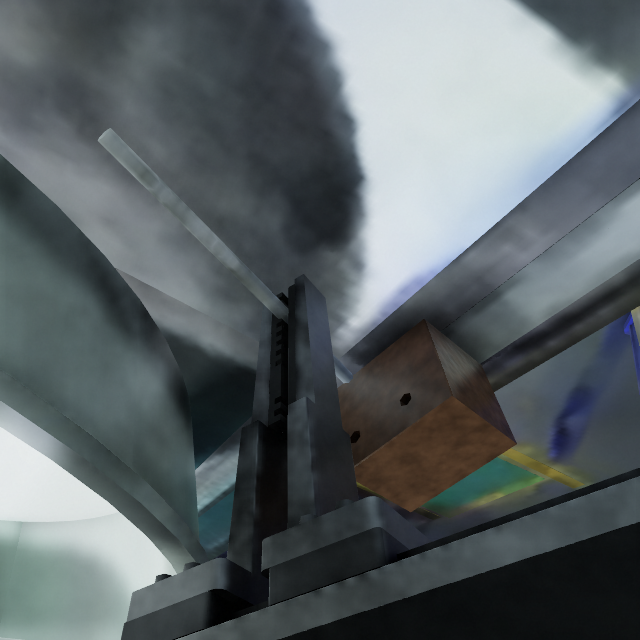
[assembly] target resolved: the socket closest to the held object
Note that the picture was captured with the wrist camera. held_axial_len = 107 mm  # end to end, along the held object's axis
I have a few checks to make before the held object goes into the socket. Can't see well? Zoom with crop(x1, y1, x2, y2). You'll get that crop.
crop(300, 340, 420, 460)
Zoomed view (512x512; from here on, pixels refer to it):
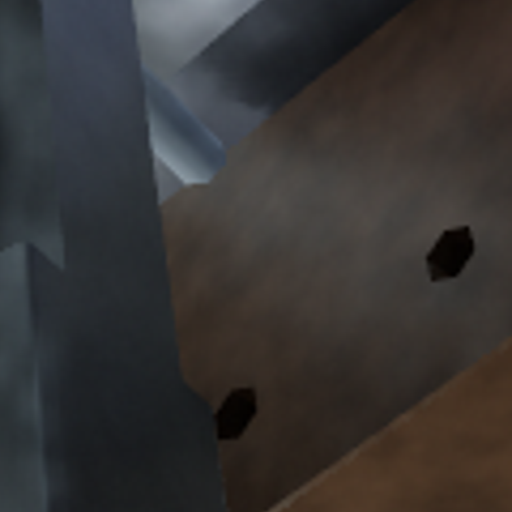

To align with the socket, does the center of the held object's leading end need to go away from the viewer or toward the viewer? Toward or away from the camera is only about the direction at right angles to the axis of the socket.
toward

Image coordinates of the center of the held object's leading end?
[204, 163]

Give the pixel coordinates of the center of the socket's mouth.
[450, 253]

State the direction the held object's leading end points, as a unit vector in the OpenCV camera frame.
[0.57, 0.60, 0.56]

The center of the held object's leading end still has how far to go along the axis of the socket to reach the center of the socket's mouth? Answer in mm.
21.9 mm

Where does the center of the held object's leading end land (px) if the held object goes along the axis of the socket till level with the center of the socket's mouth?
[386, 286]
